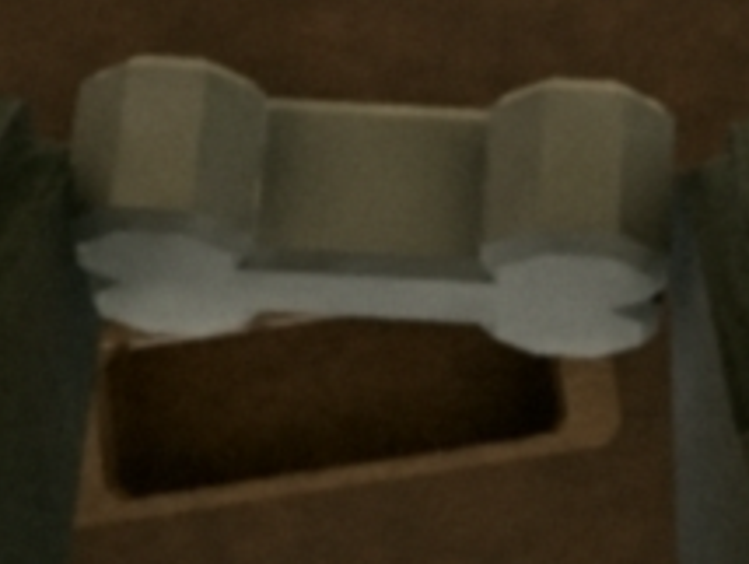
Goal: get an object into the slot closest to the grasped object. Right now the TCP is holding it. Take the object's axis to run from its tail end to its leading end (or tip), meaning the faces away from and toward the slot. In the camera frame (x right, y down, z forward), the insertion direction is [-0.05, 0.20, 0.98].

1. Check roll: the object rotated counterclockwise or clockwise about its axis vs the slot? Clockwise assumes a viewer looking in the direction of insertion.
Clockwise
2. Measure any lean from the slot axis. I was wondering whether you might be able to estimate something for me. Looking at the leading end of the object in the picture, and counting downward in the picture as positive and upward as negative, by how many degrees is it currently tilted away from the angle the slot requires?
+18°
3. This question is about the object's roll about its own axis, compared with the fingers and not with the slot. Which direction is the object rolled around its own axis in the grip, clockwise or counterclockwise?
Clockwise
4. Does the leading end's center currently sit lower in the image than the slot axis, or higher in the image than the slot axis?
Higher
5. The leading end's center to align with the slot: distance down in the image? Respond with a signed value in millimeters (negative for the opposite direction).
6.5
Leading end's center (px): (378, 267)
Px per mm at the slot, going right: 14.2
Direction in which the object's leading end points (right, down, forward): [-0.02, 0.49, 0.87]
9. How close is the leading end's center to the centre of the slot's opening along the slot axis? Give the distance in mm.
Hard to tell when looking along the axis: probably 22 to 42 mm. A side view would help.
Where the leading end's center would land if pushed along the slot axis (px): (379, 297)
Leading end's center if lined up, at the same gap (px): (315, 381)
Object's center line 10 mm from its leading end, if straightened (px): (377, 256)
